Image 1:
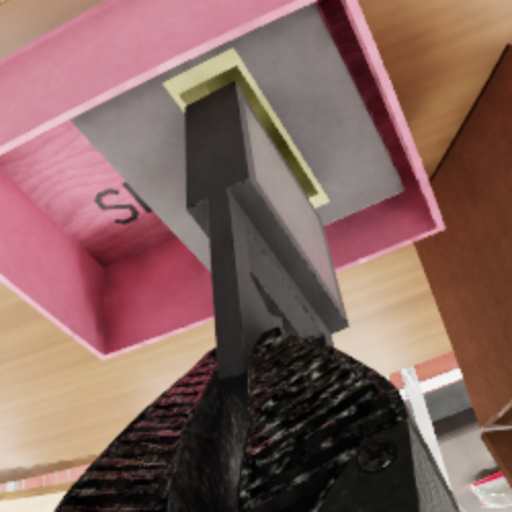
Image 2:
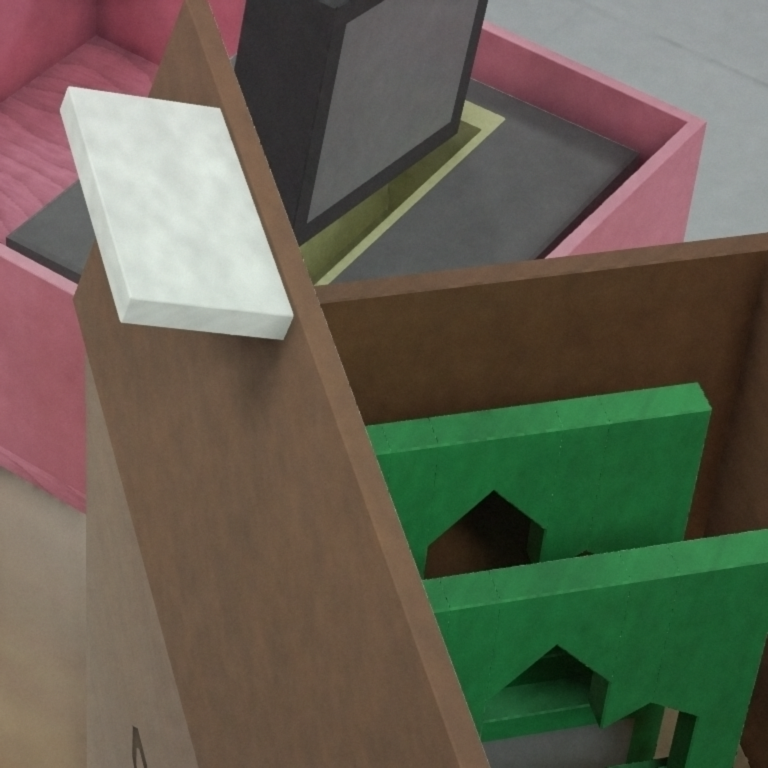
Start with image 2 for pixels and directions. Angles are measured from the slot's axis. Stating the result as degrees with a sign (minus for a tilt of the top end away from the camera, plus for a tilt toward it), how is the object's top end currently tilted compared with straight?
-7°
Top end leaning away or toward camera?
away
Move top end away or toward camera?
toward
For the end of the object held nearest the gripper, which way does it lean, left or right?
right
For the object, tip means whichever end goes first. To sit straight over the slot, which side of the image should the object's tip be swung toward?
Right
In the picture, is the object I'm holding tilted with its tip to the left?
Yes
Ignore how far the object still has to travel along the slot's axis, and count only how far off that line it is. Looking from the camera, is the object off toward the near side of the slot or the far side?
Near side
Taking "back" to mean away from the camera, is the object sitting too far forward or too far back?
too far forward
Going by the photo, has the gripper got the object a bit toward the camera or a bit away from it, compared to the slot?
A bit toward the camera, 1.9 mm.
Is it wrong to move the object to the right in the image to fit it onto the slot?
No
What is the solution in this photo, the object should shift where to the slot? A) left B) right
B
